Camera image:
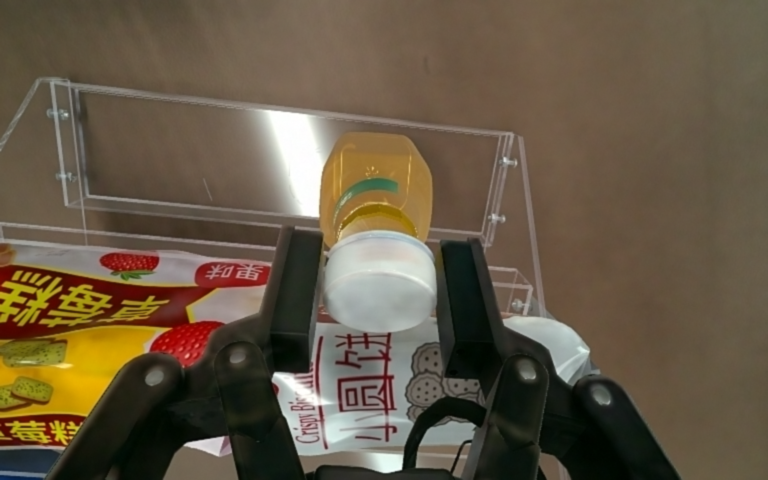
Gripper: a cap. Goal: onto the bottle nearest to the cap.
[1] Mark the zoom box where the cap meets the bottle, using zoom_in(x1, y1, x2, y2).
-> zoom_in(310, 160, 480, 330)
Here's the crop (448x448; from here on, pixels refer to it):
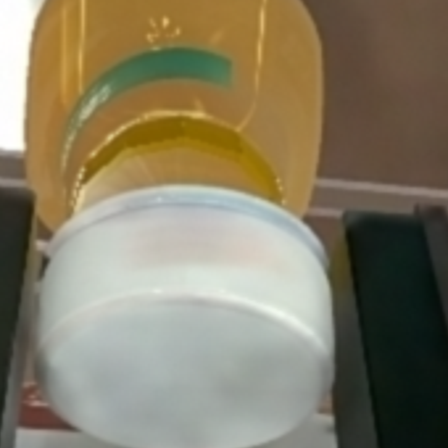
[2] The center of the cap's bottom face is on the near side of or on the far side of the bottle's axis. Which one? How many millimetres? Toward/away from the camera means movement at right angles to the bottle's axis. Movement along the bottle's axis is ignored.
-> 0 mm
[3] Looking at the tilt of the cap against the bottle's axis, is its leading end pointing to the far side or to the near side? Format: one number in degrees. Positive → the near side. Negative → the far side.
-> 30
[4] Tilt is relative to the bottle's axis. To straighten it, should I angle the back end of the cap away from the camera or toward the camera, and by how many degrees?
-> Toward the camera, 30 degrees
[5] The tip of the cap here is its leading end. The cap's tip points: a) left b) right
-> b
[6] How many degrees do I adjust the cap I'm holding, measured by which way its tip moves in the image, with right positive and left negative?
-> -3°
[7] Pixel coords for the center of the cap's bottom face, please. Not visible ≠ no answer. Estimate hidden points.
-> (185, 278)
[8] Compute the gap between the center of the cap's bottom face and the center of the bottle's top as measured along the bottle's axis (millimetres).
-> 12
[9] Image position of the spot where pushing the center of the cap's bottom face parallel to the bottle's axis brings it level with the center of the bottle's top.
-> (183, 245)
